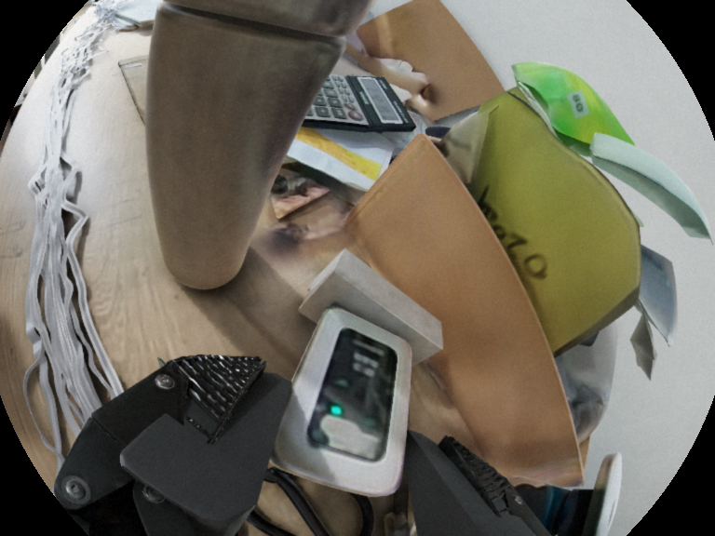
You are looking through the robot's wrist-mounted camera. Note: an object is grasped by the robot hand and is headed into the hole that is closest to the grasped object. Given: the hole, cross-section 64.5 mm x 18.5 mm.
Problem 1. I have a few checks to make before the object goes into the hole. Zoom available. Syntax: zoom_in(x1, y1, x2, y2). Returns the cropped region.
zoom_in(200, 210, 490, 500)
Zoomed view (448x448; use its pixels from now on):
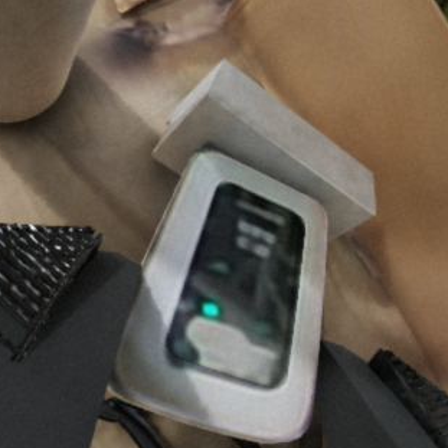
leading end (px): (259, 183)
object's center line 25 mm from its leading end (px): (248, 230)
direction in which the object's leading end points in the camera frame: [0.19, -0.53, 0.83]
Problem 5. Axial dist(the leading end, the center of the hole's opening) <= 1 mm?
yes
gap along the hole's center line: 1 mm
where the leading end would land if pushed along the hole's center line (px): (259, 182)
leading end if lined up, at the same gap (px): (256, 193)
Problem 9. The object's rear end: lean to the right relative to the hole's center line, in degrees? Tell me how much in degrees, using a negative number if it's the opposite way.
0
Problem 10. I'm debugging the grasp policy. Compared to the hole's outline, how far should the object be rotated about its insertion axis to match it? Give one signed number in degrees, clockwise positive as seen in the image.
11°
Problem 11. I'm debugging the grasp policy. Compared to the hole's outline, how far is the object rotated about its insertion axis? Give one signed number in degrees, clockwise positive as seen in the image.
-11°
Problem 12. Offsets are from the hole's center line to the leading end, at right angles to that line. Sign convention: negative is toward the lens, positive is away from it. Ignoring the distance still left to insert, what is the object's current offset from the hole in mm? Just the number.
-6
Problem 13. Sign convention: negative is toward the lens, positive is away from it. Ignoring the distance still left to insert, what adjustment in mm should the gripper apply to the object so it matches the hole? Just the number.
6
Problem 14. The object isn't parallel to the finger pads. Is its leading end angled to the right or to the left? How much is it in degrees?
1° left
